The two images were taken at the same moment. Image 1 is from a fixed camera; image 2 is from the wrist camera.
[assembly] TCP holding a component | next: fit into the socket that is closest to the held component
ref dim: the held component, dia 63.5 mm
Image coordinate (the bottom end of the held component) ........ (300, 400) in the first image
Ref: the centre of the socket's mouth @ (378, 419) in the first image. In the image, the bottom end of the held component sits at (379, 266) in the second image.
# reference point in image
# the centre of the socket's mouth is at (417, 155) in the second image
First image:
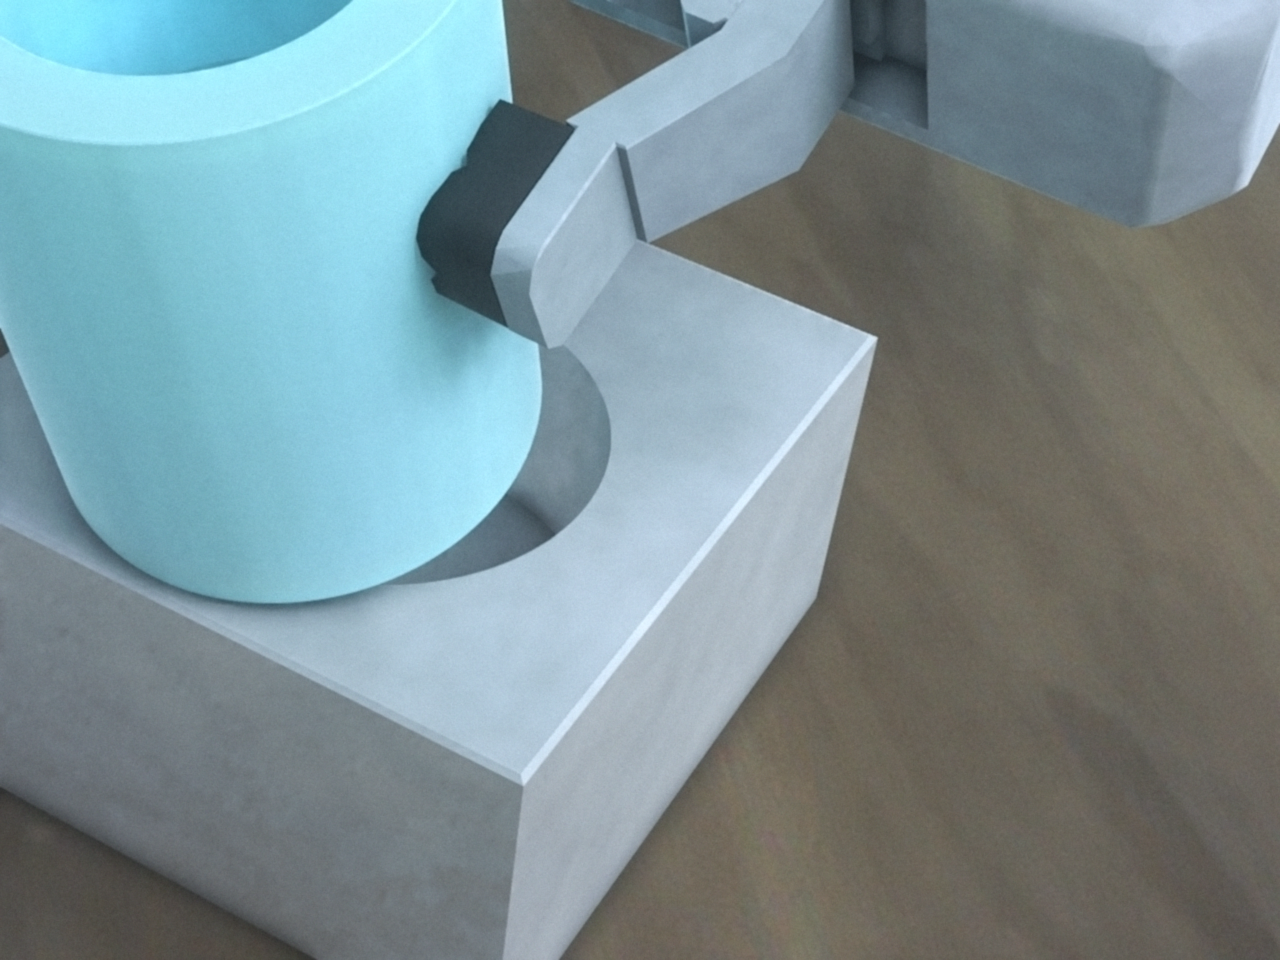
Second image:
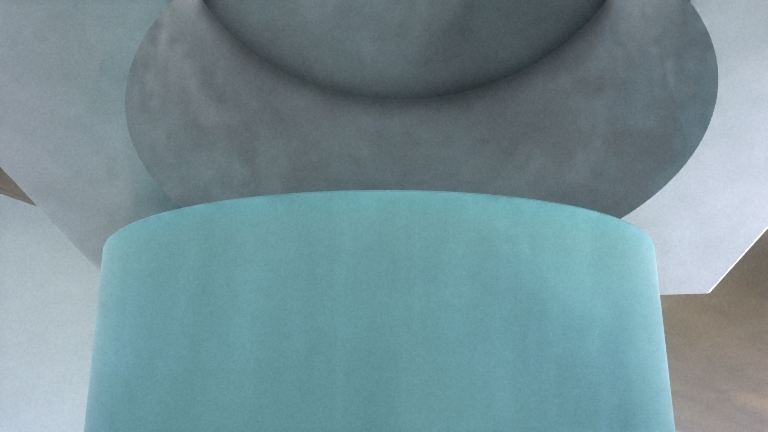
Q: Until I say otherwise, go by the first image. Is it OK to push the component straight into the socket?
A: Not yet. Swing the component's tail end 9 degrees right and 12 degrees to the far side, pivoting on its leading end. Move the component 1.04 cm right and 0.66 cm to the far side. Then slide it straight in.
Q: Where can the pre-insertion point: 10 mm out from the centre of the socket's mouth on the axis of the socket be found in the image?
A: (380, 362)
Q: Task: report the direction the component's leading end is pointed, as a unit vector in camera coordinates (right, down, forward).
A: [0.03, 0.58, 0.81]
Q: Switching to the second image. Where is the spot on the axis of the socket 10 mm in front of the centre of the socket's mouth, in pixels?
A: (421, 231)
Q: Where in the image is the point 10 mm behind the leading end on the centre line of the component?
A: (379, 348)
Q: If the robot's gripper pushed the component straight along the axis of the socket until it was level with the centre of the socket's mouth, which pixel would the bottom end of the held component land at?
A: (378, 206)
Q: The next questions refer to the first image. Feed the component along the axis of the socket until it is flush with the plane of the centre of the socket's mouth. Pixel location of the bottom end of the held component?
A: (299, 449)
